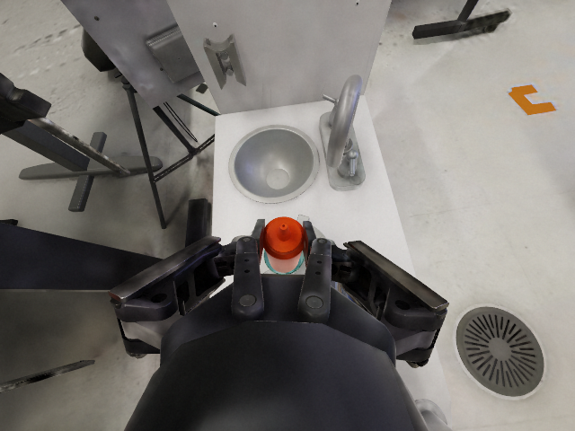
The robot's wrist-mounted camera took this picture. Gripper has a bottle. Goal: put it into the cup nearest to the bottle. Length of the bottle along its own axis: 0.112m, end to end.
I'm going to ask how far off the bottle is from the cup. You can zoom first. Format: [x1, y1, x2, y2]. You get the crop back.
[250, 210, 350, 310]
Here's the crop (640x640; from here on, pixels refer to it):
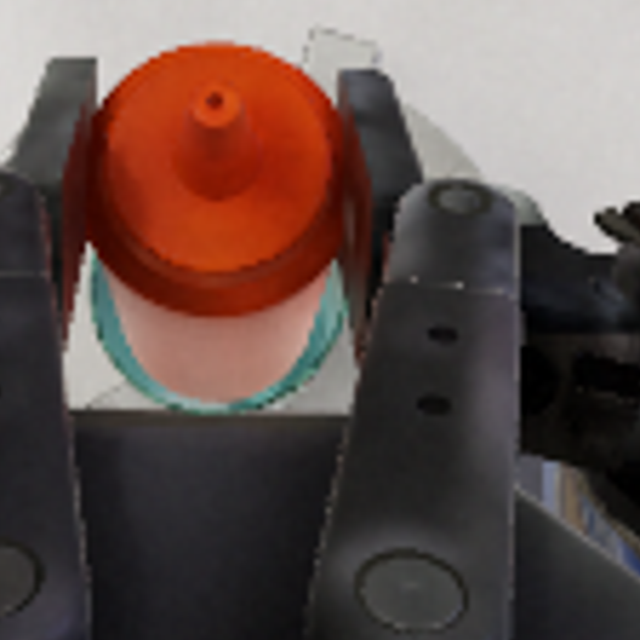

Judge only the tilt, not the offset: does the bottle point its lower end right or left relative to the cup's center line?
Left

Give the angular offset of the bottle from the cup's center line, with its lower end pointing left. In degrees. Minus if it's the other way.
6

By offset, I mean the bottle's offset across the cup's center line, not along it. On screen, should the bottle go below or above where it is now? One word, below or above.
above

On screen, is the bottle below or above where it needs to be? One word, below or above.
below

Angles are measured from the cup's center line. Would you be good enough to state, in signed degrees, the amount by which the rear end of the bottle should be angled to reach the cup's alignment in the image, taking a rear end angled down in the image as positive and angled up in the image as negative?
+2°

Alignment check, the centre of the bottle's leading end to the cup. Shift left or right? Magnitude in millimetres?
Left, 0.3 mm

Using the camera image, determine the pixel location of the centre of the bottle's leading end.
x=217, y=303

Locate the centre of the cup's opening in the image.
x=217, y=280

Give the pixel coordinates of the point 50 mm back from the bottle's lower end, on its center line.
x=217, y=239

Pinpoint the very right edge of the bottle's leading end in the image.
x=313, y=303

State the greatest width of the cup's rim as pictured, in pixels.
255 px

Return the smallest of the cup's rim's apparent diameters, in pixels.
246 px

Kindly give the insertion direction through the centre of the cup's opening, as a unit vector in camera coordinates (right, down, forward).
[0.08, 0.34, 0.94]

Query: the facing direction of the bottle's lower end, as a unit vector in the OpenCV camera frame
[-0.01, 0.37, 0.93]

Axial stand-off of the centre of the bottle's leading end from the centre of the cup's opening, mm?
Unclear from nearly end-on: about 0 to 17 mm. A look from the side would help.

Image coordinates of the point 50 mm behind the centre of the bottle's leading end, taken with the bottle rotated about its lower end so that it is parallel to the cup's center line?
x=184, y=248

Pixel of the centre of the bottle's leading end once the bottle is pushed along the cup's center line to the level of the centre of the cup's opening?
x=219, y=306
